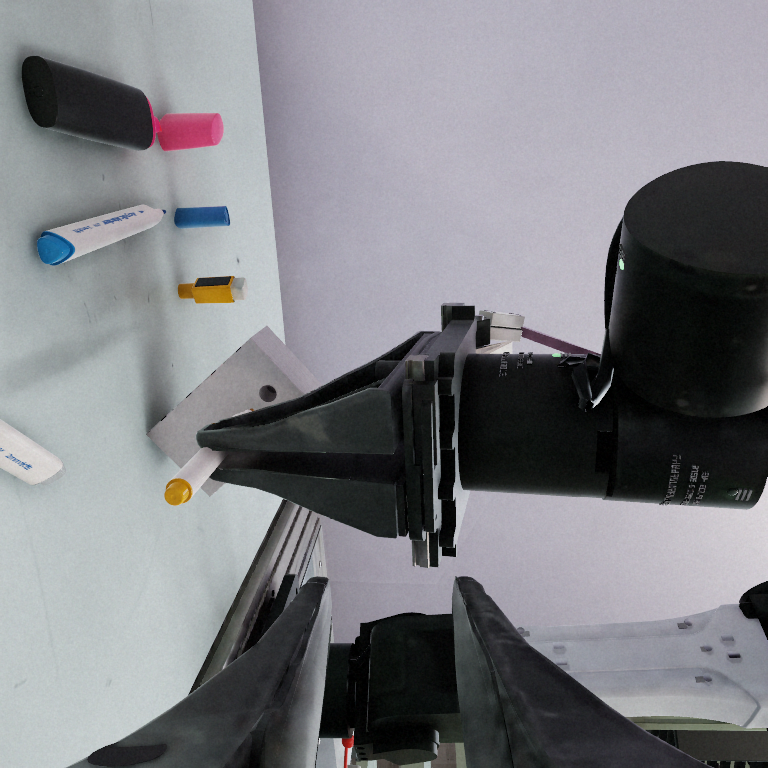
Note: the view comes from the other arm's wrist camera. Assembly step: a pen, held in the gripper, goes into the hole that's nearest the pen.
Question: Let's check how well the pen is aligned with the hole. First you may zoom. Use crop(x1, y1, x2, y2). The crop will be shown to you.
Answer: crop(210, 350, 310, 450)
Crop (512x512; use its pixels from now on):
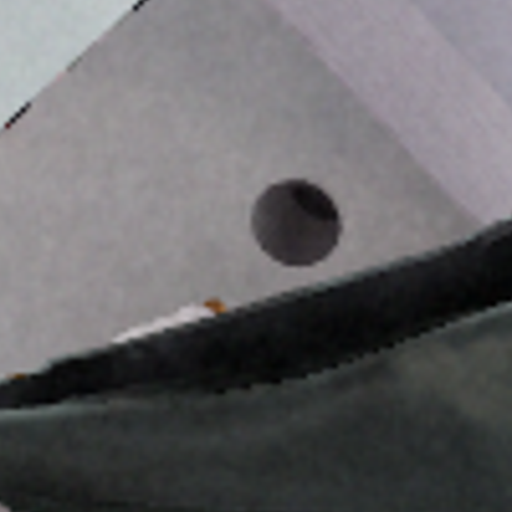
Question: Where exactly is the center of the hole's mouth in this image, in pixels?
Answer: [296, 223]
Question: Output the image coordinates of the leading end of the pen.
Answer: [215, 308]
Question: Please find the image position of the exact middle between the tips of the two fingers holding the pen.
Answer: [32, 471]
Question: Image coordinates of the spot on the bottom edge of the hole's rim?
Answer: [298, 267]
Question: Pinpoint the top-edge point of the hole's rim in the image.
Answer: [293, 179]
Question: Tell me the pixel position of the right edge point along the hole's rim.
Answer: [341, 224]
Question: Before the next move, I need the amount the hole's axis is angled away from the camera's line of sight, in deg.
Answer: 23°
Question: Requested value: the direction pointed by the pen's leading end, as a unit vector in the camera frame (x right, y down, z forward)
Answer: [0.08, -0.28, 0.96]
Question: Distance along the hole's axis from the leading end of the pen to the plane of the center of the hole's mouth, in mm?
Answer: 19.8 mm
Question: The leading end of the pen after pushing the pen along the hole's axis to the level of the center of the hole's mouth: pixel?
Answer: [271, 242]
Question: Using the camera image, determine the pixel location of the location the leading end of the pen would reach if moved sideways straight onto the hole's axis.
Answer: [242, 287]
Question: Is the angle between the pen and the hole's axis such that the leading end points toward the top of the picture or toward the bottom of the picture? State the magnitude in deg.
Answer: Unclear from this view: probably between 18° up and 26° down. I'd look again from closer, or from another side.
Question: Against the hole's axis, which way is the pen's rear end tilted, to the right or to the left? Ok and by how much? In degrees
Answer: Can't tell exactly from this view: probably between 21° left and 23° right. I'd look again from closer, or from another side.
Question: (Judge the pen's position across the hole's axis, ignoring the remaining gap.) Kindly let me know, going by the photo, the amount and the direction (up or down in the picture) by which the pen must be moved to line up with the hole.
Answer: Up, 2.1 mm
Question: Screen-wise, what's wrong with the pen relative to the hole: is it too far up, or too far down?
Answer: It's too far down on the screen.
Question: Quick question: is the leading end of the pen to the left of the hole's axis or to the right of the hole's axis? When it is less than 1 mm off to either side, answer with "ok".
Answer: Left
